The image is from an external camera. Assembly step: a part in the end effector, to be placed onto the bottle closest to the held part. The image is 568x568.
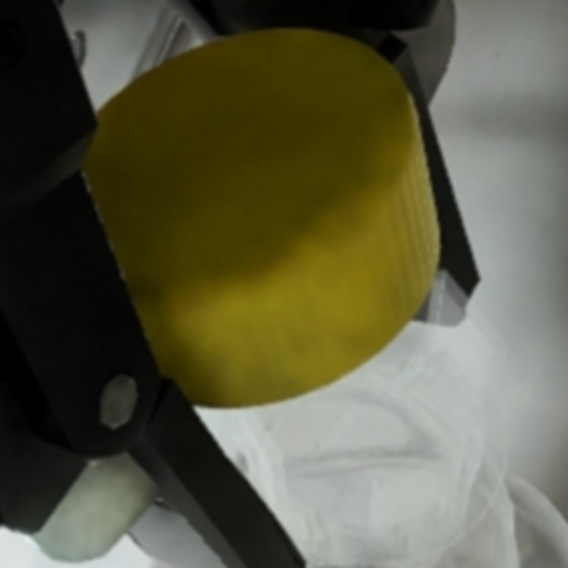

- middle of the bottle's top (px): [359, 363]
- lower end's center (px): [258, 271]
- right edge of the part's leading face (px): [439, 233]
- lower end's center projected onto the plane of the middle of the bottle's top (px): [264, 330]
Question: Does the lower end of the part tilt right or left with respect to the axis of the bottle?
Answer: right
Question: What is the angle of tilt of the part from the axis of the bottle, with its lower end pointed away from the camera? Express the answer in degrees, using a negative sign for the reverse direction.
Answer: -7
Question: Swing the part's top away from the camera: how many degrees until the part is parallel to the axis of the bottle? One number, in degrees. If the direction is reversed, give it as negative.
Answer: -7
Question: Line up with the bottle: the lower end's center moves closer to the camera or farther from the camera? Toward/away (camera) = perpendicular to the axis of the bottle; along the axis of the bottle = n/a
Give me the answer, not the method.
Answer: closer
